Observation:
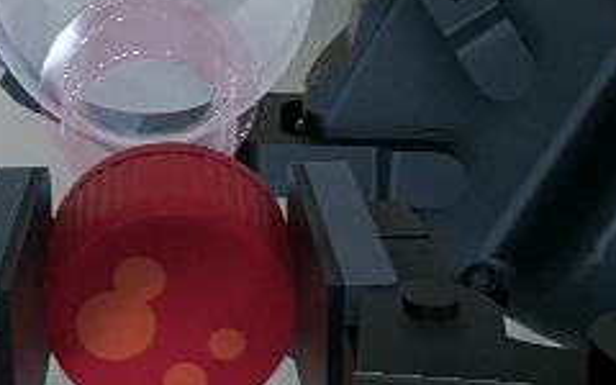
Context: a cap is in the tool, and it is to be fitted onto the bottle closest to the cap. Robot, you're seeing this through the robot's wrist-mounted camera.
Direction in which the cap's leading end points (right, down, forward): [0.00, -0.34, 0.94]
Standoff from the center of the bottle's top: 0.0259 m

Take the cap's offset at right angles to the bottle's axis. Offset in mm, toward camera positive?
-4.4 mm

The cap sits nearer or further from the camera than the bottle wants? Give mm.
Further, 4.4 mm.
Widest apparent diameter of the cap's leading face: 240 px
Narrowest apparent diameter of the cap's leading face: 211 px
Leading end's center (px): (168, 250)
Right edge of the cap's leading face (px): (289, 244)
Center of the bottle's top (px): (148, 132)
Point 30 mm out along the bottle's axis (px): (154, 235)

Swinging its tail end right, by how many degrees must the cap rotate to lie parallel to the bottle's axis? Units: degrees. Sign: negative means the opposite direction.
1
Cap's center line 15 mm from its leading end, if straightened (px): (173, 315)
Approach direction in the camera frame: [-0.02, -0.34, 0.94]

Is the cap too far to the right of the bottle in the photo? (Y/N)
Y

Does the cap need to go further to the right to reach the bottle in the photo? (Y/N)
N
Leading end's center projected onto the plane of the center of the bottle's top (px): (162, 160)
